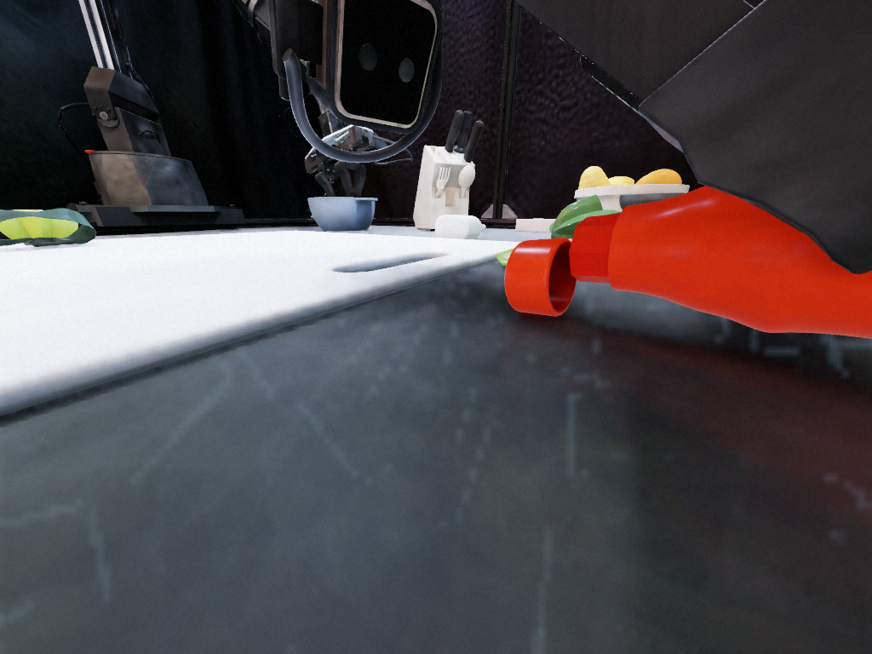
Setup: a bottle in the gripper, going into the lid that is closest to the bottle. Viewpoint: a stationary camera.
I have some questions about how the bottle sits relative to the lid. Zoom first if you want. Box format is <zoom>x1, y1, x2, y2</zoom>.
<zoom>420, 30, 840, 450</zoom>
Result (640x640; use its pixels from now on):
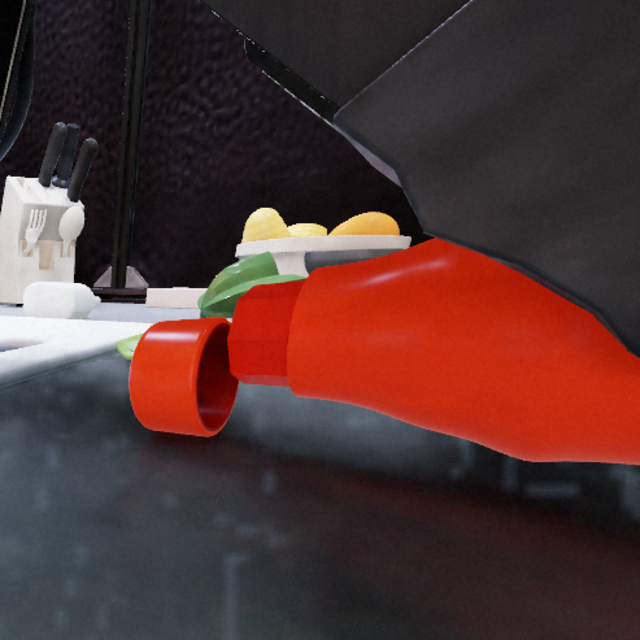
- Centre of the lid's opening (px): [219, 378]
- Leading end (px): [248, 335]
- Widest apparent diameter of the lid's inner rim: 103 px
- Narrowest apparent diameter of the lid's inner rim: 40 px
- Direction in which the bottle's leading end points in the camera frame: [-0.65, -0.19, 0.73]
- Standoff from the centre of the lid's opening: 3 mm
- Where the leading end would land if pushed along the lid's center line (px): [230, 336]
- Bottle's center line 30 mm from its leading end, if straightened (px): [521, 325]
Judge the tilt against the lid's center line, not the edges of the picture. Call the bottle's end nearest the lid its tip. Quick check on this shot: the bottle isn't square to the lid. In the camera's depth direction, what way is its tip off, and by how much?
Away from the camera, 4°
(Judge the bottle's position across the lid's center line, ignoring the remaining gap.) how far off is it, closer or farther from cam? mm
farther, 3 mm
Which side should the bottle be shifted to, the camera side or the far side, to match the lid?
The camera side, 3 mm.
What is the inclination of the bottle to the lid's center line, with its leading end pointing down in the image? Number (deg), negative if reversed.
-1
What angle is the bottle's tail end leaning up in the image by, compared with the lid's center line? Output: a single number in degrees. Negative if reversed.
-1
